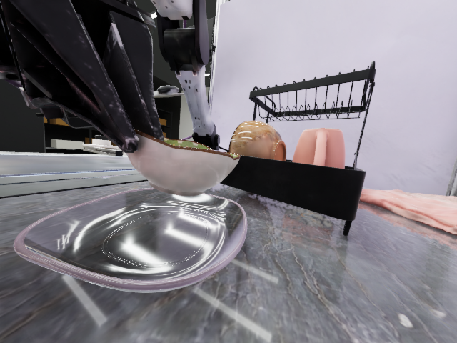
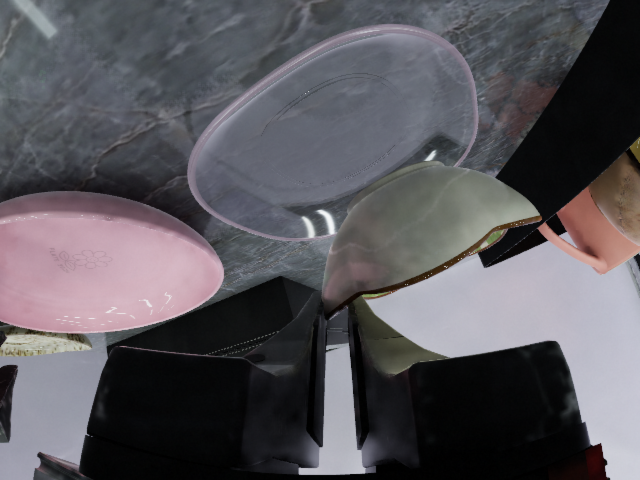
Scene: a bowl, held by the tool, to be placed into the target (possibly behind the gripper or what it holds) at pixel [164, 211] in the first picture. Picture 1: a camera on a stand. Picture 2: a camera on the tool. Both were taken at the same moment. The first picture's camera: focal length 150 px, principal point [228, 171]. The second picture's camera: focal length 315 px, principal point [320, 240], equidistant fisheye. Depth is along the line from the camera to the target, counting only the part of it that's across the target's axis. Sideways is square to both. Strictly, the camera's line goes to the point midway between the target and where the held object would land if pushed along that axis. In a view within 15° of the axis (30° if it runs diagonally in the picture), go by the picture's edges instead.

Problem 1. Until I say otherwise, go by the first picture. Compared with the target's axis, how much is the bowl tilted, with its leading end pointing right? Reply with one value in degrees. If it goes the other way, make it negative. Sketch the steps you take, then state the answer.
Leading end at [178, 185]
30 mm back along its center line: [185, 154]
If it were straight, that would be at [180, 153]
The difference has a component of 5.0 px right
At about 1.15 px/mm, that's 5.0 / 1.15 = 4.3 mm
Its back end leans asin(4.3 / 30) = 8° that way, so its leading end points left
Answer: -8

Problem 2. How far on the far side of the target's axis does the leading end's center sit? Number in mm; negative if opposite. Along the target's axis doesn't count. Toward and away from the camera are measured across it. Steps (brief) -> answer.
The first picture: leading end at [178, 185], target at [164, 211]
The second picture: leading end at [396, 189], target at [352, 165]
Let g be the gap along the axis, d the offset away from the first picture's camera, and s the offset to the right in the first picture
s ≈ 10.0 mm
In the first picture it looks 22.9 mm out along the axis: 0.92 g + 0.39 d - 0.01 s = 22.9
In the second picture it looks 14.2 mm across the axis (right is positive): 0.75 d + 0.66 s = 14.2
Solving: g = 20.7 mm, d = 10.1 mm
Answer: 10.1

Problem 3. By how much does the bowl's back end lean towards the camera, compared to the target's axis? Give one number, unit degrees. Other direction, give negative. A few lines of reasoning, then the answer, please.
If it were straight, the bowl would be seen about 76° from end-on
It's seen about 72° from end-on
Its back end leans 76 - 72 = 4° closer to the camera, so its leading end points farther from the camera
Answer: 4
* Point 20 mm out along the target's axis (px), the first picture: [166, 189]
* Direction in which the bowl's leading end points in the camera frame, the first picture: [-0.26, 0.95, 0.15]
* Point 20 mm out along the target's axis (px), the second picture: [367, 199]
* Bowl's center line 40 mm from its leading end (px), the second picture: [434, 268]
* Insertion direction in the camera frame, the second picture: [-0.29, -0.88, 0.39]
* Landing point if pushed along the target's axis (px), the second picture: [379, 155]
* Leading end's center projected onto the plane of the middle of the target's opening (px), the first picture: [176, 206]

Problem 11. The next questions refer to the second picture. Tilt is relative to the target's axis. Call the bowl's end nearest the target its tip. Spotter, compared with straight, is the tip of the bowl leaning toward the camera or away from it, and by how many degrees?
Toward the camera, 9°

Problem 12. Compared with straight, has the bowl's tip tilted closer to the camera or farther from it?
Closer to the camera.
